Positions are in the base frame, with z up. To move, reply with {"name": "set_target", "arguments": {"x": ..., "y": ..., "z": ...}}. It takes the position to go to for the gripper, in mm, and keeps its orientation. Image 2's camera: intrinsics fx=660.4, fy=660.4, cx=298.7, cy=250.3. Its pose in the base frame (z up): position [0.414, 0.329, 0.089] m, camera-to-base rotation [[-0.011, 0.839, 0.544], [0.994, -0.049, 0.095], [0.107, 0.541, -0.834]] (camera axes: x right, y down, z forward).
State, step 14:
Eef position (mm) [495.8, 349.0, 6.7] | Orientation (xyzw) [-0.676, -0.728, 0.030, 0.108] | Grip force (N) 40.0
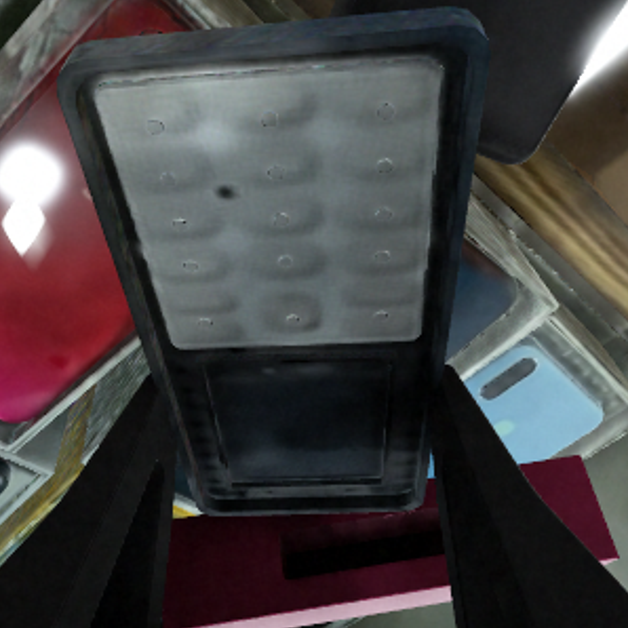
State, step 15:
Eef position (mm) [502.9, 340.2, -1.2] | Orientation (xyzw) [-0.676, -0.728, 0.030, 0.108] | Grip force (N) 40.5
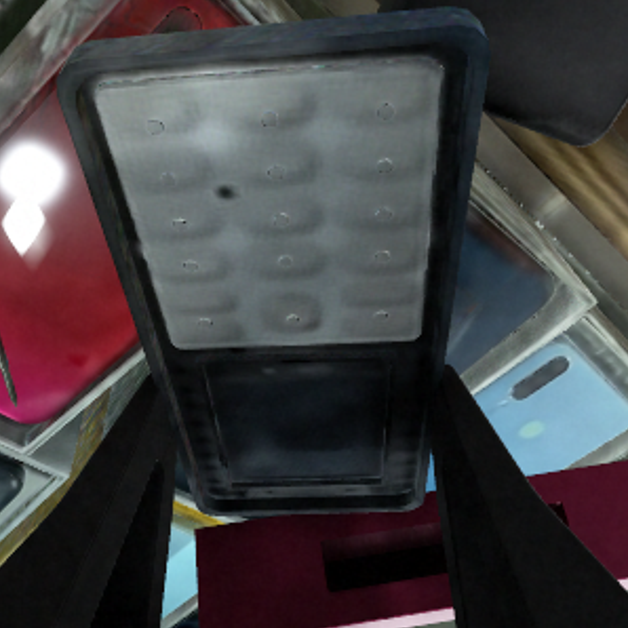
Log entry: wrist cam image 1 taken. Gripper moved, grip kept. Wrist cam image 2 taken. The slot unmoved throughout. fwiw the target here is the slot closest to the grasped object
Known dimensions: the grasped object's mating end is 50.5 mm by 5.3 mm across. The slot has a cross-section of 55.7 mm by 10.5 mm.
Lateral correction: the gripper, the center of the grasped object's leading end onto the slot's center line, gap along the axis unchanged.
{"name": "set_target", "arguments": {"x": 504.9, "y": 369.7, "z": 10.7}}
